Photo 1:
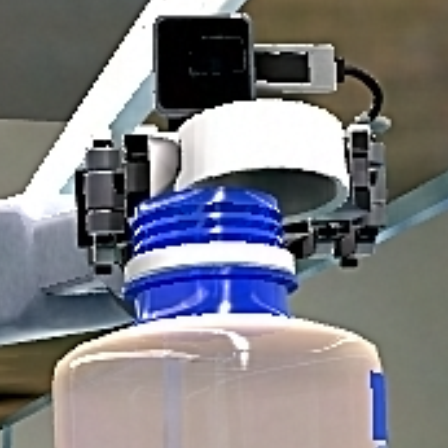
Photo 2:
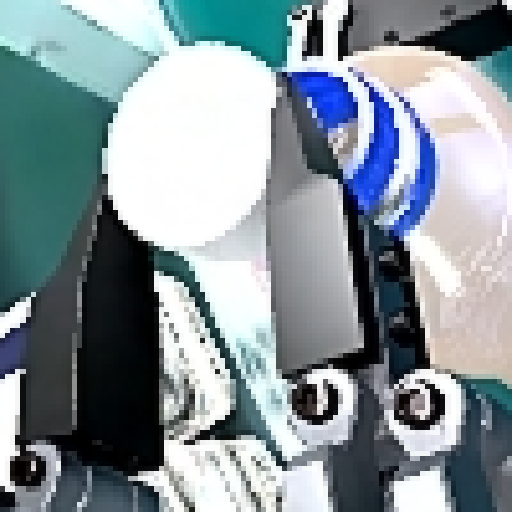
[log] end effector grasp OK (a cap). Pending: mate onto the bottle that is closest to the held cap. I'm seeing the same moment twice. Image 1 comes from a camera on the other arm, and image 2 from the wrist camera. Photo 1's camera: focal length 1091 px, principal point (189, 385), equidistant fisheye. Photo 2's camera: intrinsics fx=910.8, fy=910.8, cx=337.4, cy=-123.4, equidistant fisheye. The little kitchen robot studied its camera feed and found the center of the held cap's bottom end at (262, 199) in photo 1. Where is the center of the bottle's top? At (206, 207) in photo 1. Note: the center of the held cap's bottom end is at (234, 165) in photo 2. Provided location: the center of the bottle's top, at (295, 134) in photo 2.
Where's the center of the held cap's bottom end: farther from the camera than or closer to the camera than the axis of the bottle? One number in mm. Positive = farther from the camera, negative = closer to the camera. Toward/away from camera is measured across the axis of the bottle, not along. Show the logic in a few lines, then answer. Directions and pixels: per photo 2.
Photo 2: leading end at (234, 165), bottle at (295, 134)
Photo 1: leading end at (262, 199), bottle at (206, 207)
Let g be the gap along the axis, d the offset away from photo 2's camera, and s the offset downward in photo 2
s ≈ 10.7 mm
In photo 2 it looks 5.6 mm out along the axis: 0.61 g + 0.79 d - 0.04 s = 5.6
In photo 1 it looks 1.2 mm out along the axis: 0.96 g + 0.2 d - 0.18 s = 1.2
Solving: g = 2.0 mm, d = 6.1 mm
Answer: 6.1

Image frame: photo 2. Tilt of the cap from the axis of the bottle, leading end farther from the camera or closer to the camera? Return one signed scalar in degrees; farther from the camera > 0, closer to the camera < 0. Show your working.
Leading end at (234, 165)
10 mm back along its center line: (203, 149)
If it were straight, that would be at (202, 145)
The difference has a component of 2.4 px closer to the camera
At about 4.34 px/mm, that's 2.4 / 4.34 = 0.6 mm
Its back end leans asin(0.6 / 10) = 3° that way, so its leading end points farther from the camera
Answer: 3
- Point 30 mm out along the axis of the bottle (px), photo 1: (200, 74)
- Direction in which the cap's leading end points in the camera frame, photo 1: [0.04, 0.98, -0.18]
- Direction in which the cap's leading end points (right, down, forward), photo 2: [0.45, 0.51, 0.73]
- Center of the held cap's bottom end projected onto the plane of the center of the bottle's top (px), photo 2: (240, 168)
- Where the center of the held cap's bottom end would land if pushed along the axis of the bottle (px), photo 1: (263, 208)
